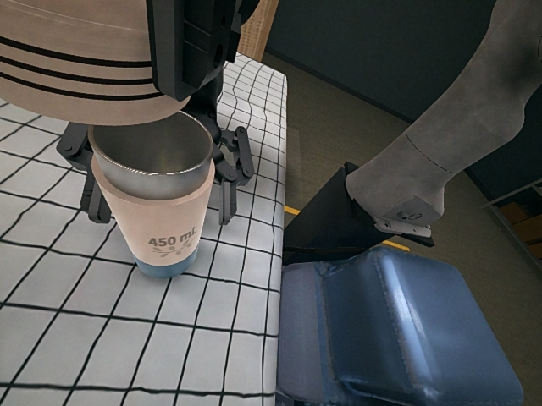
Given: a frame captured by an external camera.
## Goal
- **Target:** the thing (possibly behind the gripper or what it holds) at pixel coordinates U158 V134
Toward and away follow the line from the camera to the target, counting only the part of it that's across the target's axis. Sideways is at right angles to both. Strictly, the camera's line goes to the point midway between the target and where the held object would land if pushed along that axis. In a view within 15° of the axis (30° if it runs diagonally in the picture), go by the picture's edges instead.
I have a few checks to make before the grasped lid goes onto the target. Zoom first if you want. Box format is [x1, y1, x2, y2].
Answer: [0, 0, 330, 330]
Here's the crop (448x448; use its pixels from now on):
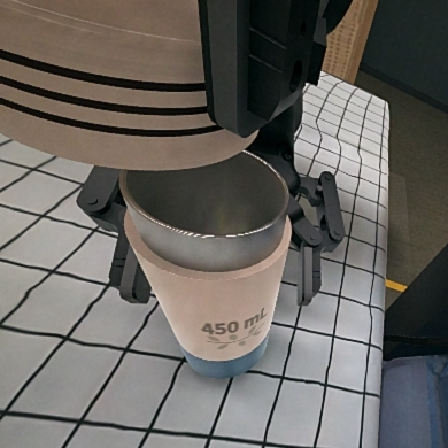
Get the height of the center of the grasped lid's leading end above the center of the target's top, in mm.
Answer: 26 mm
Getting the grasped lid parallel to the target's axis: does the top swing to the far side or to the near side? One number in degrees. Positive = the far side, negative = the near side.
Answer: 2
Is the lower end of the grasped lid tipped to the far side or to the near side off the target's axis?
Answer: Far side
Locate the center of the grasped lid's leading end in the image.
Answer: [138, 93]
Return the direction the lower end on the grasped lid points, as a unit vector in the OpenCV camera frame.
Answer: [-0.36, 0.52, 0.78]
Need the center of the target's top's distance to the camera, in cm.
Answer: 12.0 cm
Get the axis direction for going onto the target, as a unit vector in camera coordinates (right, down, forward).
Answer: [-0.37, 0.55, 0.75]
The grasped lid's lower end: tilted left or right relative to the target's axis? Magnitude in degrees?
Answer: Right, 1 degree
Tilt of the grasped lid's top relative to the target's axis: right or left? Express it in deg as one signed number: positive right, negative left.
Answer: -1
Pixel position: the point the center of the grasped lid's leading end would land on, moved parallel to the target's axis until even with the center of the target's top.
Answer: [159, 172]
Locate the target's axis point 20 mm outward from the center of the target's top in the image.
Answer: [210, 132]
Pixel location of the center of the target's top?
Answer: [215, 182]
